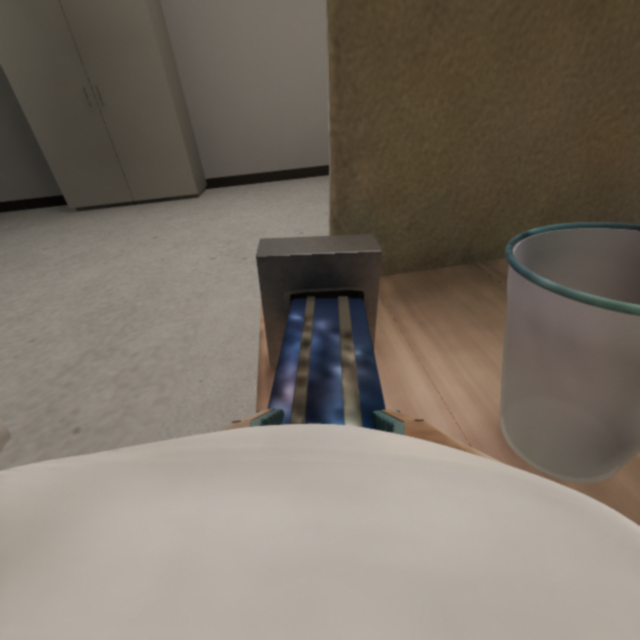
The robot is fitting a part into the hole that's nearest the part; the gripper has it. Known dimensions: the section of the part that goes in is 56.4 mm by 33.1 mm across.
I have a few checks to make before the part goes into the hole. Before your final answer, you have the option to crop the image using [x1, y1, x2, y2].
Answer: [230, 210, 460, 440]
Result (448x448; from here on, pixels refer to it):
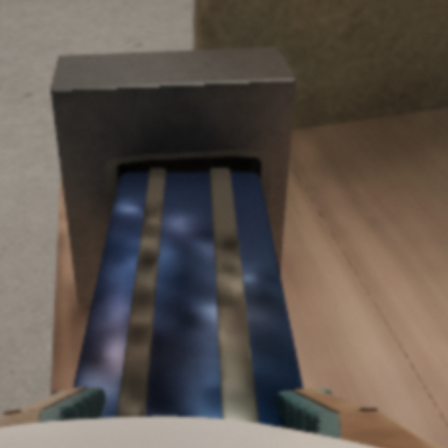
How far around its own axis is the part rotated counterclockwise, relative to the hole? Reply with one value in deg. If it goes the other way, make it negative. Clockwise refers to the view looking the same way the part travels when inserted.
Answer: -0.4
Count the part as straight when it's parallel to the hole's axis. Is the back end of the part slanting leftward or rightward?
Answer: It slants leftward.
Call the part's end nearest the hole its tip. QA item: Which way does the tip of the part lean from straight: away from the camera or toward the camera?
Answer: The tip leans 3.9° away from the camera.
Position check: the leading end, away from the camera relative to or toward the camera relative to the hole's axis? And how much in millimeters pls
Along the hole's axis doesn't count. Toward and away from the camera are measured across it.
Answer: 0 mm
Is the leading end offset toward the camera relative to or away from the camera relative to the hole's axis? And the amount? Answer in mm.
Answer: 0 mm
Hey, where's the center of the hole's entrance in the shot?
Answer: [188, 197]
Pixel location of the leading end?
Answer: [189, 203]
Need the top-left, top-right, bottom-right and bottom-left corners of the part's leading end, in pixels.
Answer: [120, 167], [258, 167], [255, 237], [124, 237]
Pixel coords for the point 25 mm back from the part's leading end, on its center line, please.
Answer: [189, 234]
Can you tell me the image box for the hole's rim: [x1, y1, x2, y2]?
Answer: [114, 154, 262, 237]
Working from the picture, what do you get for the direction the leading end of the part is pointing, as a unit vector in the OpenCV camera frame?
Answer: [0.02, -0.48, 0.88]
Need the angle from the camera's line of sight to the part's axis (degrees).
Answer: 27.9
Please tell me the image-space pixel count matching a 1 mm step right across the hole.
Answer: 2.4
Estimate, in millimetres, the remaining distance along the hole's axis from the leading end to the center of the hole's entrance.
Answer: 5 mm
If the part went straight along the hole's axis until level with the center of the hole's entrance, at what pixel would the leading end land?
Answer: [188, 197]
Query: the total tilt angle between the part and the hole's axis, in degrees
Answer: 6.1
